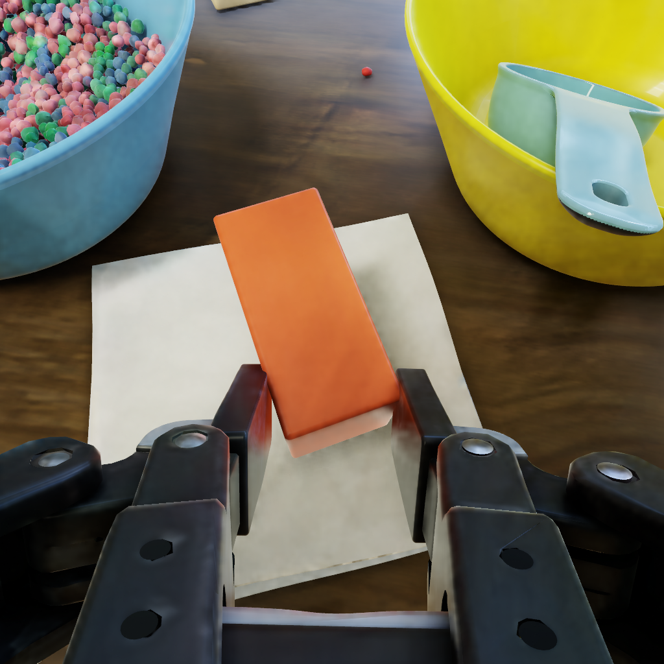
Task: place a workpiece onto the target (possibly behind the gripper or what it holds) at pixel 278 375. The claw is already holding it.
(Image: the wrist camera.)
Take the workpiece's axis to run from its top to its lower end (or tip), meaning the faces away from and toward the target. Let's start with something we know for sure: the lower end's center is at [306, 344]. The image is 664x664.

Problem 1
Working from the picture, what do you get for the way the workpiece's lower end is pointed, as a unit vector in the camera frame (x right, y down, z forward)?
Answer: [-0.02, 0.36, 0.93]

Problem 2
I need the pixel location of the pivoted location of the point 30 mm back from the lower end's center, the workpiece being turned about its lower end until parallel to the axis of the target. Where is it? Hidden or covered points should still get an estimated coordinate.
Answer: [300, 284]

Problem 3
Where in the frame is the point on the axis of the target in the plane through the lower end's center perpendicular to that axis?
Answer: [271, 343]

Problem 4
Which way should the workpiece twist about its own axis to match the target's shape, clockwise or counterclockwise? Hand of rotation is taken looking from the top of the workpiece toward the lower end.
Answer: clockwise

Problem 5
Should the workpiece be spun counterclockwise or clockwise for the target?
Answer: Clockwise

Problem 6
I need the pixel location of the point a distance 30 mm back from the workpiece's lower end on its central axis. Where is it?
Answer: [302, 302]

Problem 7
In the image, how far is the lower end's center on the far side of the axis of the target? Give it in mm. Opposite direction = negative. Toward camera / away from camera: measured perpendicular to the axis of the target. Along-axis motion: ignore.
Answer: -2.4

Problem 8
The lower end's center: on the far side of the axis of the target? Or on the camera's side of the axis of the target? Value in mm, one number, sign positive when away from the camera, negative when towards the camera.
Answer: -2.4

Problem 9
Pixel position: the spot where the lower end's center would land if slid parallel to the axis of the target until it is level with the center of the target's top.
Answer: [309, 377]

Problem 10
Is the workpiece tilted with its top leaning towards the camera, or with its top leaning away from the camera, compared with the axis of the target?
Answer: towards

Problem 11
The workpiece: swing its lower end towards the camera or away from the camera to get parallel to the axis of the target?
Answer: towards

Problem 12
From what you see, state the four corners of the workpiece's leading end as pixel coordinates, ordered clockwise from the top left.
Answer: [231, 273], [317, 246], [388, 424], [292, 459]

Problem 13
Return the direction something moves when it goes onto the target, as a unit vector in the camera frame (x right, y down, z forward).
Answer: [0.01, 0.51, 0.86]
